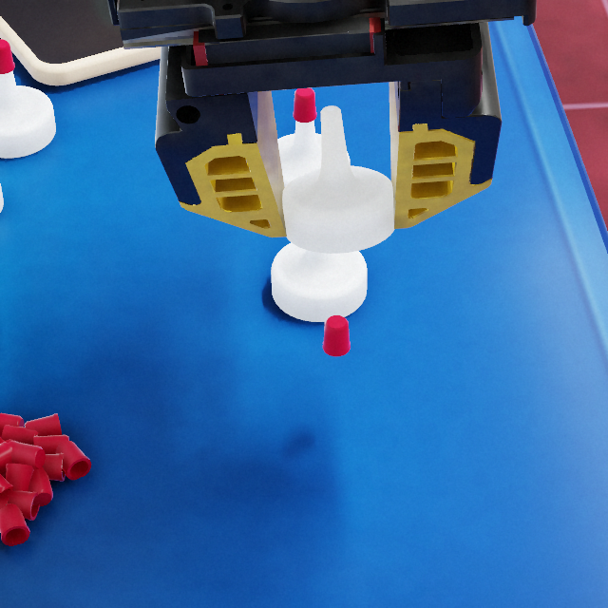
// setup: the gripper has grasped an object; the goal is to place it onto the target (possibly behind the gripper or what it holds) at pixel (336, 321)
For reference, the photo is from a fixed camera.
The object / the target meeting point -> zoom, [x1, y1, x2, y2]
[170, 70, 480, 380]
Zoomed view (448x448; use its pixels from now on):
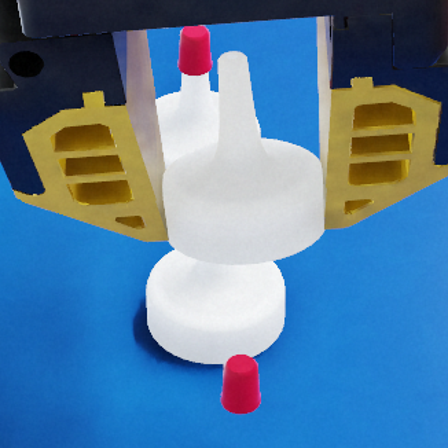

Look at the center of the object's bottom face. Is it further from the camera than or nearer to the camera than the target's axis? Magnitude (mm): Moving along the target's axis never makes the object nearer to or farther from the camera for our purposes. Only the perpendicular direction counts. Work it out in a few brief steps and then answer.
Bottom at x=246, y=224, target at x=240, y=363
Gap along the axis ≈ 38.7 mm
Pushed straight on, it lands at x=245, y=370
Its miss has a component of 6.6 px nearer to the camera
Scale that way ≈ 3.29 px/mm
Offset = 6.6 / 3.29 = 2.0 mm
=> 2.0 mm nearer

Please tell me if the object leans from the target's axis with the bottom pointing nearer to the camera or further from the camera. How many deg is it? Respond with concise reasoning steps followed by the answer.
If it were straight, the object would be seen about 51° from end-on
It's seen about 61° from end-on
Its tail end leans 61 - 51 = 10° further from the camera, so its bottom points nearer to the camera
=> 10° nearer

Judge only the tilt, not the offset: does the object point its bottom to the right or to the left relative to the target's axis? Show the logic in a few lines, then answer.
Bottom at x=246, y=224
30 mm back along its center line: x=234, y=85
If it were straight, that would be at x=246, y=100
The difference has a component of 11.8 px to the left
At about 5.32 px/mm, that's 11.8 / 5.32 = 2.2 mm
Its tail end leans asin(2.2 / 30) = 4° that way, so its bottom points to the right
=> Right

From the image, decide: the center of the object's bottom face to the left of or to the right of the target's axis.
Right

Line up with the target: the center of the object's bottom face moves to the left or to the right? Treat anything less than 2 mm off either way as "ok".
ok
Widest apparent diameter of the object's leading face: 165 px
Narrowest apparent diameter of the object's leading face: 79 px
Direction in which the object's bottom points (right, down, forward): [0.08, 0.85, 0.52]
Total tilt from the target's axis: 11°
